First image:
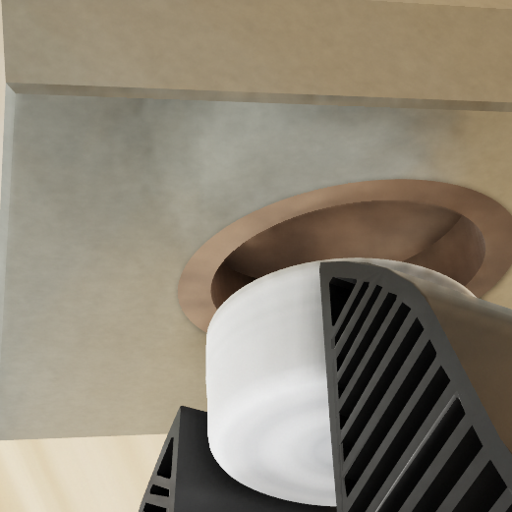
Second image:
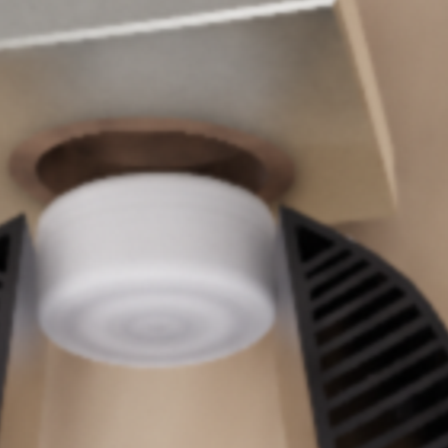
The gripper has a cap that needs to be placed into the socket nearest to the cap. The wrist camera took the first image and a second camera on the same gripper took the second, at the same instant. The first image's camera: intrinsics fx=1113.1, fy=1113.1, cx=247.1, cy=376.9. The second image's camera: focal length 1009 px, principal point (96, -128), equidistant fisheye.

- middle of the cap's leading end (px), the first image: (347, 342)
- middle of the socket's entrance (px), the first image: (347, 276)
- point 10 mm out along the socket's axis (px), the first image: (362, 354)
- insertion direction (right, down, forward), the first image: [-0.13, -0.91, 0.40]
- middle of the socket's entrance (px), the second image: (151, 177)
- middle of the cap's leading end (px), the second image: (155, 234)
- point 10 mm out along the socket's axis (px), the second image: (148, 245)
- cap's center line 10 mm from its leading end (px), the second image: (156, 302)
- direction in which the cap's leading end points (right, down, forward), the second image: [0.02, -0.64, 0.77]
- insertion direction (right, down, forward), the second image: [0.06, -0.77, 0.63]
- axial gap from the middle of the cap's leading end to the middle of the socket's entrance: 9.2 mm
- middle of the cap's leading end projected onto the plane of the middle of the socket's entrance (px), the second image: (158, 170)
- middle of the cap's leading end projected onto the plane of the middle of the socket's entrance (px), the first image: (334, 269)

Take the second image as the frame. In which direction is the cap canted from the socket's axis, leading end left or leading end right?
left

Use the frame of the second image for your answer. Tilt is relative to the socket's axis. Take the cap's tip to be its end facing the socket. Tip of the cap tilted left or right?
Left

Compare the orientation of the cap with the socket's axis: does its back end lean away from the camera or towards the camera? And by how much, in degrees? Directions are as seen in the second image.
11° towards

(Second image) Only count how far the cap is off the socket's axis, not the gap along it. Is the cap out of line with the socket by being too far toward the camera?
Yes

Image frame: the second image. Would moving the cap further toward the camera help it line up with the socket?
No
